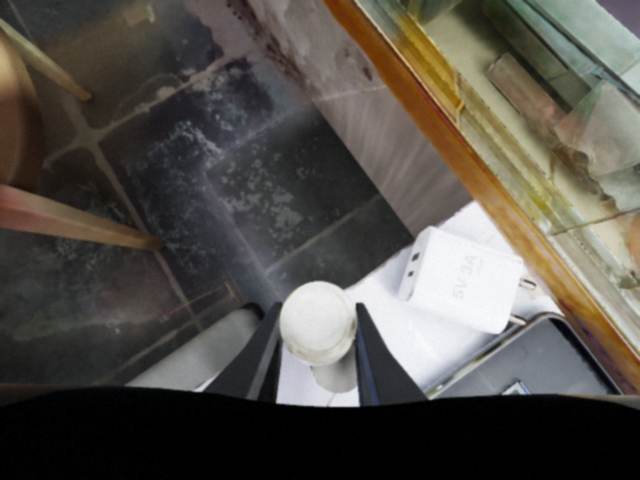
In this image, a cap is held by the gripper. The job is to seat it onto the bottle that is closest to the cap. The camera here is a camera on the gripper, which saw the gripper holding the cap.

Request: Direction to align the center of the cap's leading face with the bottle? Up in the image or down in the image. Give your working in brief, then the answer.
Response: Leading end at [318, 326], bottle at [339, 363]
Gap along the axis ≈ 5.1 mm
Pushed straight on, it lands at [319, 325]
Its miss has a component of 37.9 px up in the image
Scale that way ≈ 2.37 px/mm
Offset = 37.9 / 2.37 = 16.0 mm
Answer: Down
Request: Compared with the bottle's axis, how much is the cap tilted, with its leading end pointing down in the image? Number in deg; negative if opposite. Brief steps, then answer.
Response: Leading end at [318, 326]
10 mm back along its center line: [318, 321]
If it were straight, that would be at [318, 328]
The difference has a component of 6.8 px up in the image
At about 2.57 px/mm, that's 6.8 / 2.57 = 2.6 mm
Its back end leans asin(2.6 / 10) = 15° that way, so its leading end points down in the image
Answer: +15
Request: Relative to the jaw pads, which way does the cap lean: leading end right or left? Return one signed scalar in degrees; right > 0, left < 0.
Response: 0
